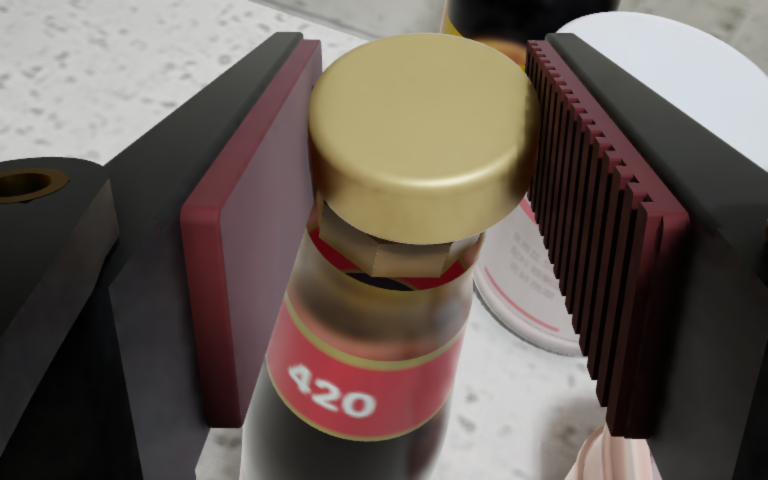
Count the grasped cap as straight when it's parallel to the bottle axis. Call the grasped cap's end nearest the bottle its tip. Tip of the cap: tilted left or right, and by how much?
Right by 10°
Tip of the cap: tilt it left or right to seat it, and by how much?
Left by 10°
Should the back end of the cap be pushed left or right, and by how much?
Right, 10°
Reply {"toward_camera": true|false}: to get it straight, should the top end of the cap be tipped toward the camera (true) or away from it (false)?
{"toward_camera": false}
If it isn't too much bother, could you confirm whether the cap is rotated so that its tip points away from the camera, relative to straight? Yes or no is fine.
Yes
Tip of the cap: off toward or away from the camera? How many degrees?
Away, 2°
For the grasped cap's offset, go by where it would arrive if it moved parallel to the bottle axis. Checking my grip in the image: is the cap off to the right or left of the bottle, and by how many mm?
Right, 2 mm
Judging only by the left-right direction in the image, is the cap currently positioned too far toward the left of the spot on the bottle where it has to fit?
No
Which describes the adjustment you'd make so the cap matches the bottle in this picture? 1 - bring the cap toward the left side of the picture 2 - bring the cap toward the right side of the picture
1
